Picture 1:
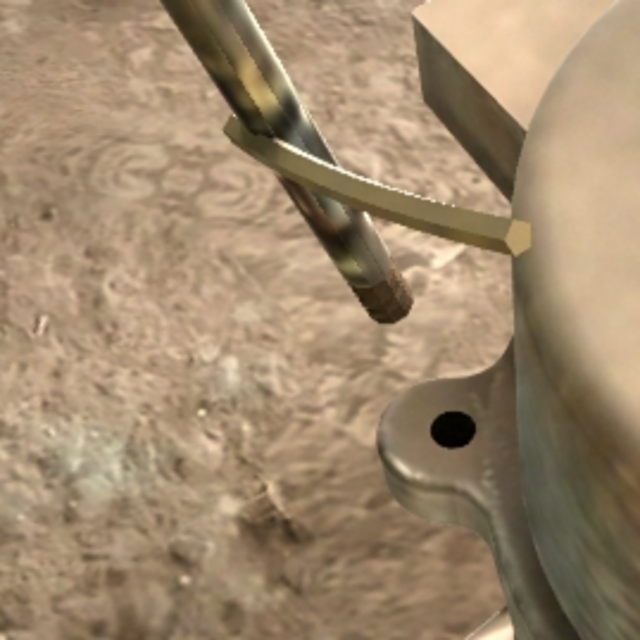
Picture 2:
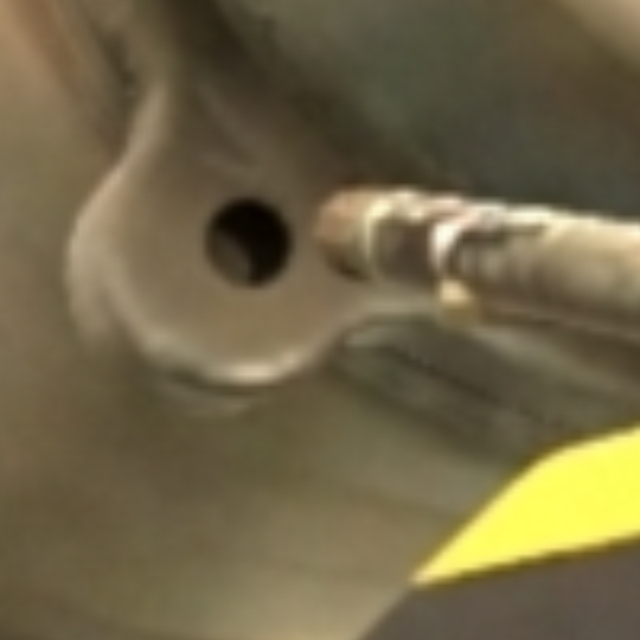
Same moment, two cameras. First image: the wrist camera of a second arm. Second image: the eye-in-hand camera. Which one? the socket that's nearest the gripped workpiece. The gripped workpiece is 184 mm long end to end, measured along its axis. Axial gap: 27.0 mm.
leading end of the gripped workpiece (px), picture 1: [391, 305]
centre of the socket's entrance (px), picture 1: [453, 429]
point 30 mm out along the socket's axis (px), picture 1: [428, 271]
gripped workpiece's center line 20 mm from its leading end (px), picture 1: [320, 189]
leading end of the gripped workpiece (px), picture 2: [356, 233]
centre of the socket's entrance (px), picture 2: [248, 243]
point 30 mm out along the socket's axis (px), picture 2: [387, 147]
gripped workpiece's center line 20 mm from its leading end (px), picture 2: [453, 249]
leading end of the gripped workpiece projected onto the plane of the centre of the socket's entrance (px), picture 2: [233, 313]
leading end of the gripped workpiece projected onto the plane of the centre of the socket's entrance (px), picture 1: [419, 444]
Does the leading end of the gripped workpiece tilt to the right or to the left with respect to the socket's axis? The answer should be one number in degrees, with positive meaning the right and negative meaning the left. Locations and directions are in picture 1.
12
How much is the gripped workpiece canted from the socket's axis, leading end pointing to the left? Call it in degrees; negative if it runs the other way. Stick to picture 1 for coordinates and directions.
-12
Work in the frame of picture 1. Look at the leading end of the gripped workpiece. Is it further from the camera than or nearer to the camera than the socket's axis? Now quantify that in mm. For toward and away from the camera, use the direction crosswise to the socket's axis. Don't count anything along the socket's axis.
1.4 mm nearer
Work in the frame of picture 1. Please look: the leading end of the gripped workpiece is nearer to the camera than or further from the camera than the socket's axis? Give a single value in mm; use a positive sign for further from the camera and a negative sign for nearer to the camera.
-1.4
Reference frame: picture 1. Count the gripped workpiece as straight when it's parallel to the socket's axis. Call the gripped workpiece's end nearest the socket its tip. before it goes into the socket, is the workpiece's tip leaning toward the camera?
no
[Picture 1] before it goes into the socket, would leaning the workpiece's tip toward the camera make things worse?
no
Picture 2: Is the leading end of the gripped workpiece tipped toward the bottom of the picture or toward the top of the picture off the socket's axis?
up
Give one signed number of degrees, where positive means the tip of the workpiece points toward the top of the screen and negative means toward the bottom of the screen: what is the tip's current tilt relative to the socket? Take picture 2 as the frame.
13
